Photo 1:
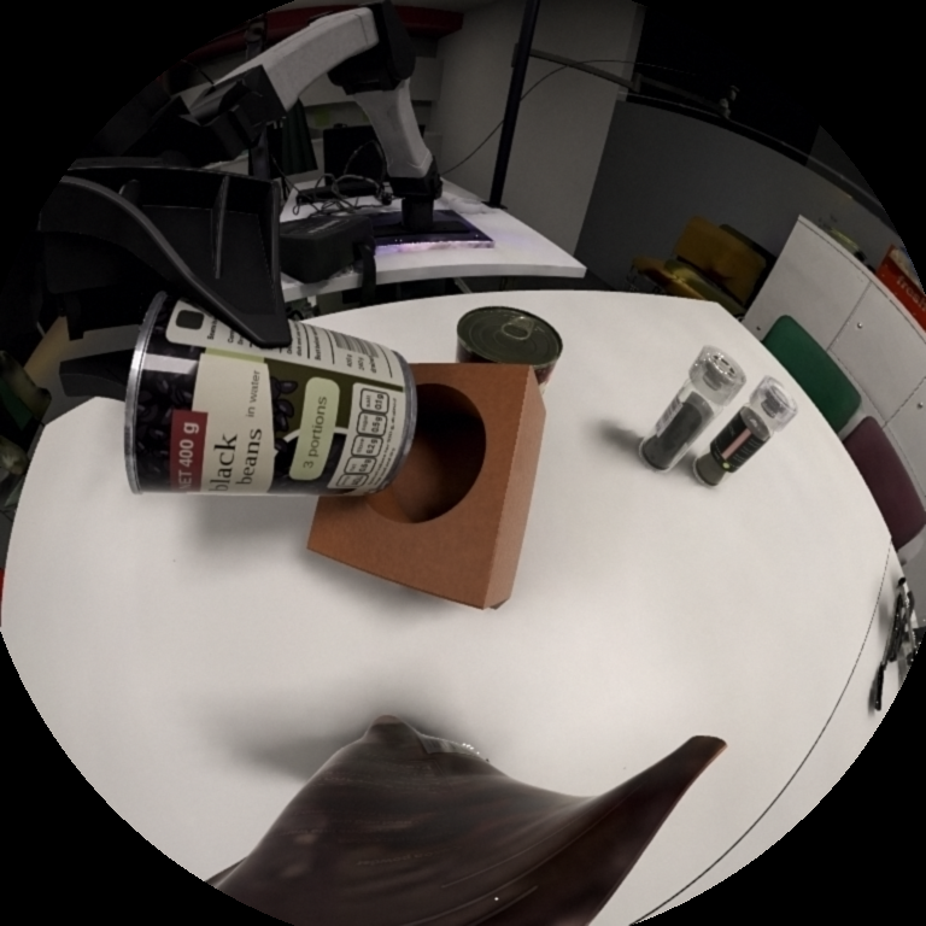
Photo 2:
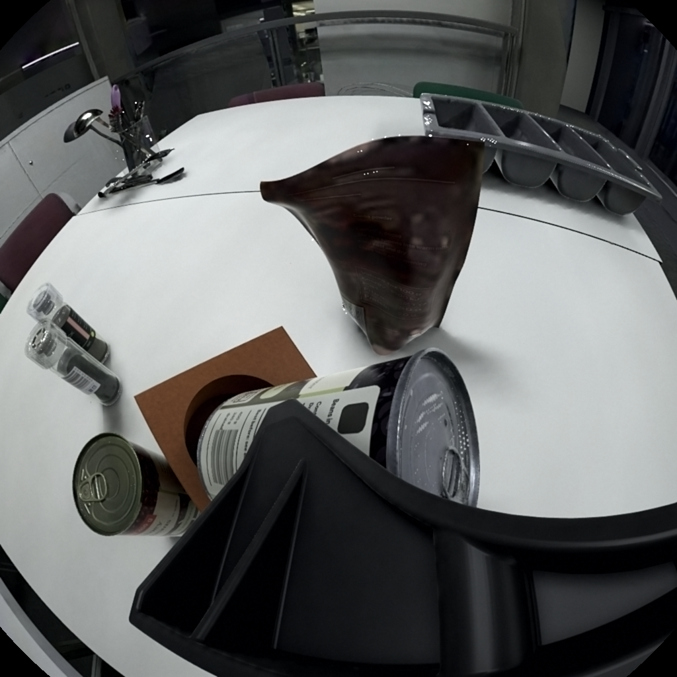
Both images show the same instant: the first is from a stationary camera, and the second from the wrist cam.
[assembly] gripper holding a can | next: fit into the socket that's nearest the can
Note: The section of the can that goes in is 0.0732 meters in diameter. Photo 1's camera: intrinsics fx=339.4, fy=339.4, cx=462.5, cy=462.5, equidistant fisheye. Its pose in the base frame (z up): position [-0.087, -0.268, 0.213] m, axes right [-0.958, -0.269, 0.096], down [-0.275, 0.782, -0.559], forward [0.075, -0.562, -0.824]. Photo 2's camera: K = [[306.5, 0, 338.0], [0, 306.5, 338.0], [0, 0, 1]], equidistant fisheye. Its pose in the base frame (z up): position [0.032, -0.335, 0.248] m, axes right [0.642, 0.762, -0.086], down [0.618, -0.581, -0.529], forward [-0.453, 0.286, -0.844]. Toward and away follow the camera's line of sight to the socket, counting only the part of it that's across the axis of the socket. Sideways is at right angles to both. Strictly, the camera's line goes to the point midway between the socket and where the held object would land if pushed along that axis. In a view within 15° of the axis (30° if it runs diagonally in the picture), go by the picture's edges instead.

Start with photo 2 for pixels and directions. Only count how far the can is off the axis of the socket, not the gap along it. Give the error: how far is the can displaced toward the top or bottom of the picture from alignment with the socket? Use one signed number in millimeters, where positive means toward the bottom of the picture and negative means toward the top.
+18.3 mm
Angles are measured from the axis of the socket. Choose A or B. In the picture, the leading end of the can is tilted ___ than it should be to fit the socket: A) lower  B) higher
B
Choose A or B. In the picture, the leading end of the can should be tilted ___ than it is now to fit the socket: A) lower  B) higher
A
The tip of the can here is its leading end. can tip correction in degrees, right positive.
25
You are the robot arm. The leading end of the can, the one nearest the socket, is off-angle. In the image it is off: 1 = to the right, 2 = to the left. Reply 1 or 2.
2
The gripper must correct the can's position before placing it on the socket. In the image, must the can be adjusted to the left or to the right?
To the left
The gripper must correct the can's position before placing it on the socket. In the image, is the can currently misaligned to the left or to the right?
To the right
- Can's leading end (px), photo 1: [371, 420]
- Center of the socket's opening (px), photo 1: [414, 449]
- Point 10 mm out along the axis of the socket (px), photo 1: [404, 442]
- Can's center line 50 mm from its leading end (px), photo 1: [273, 407]
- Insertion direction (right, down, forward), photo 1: [0.34, 0.28, 0.90]
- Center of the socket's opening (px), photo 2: [244, 430]
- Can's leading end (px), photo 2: [256, 458]
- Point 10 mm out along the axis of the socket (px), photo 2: [246, 427]
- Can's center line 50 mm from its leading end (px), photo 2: [324, 462]
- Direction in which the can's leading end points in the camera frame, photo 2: [-0.77, 0.24, 0.59]
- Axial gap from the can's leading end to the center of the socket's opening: 17.3 mm
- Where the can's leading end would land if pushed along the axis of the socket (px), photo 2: [251, 461]
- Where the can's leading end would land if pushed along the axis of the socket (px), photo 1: [389, 432]
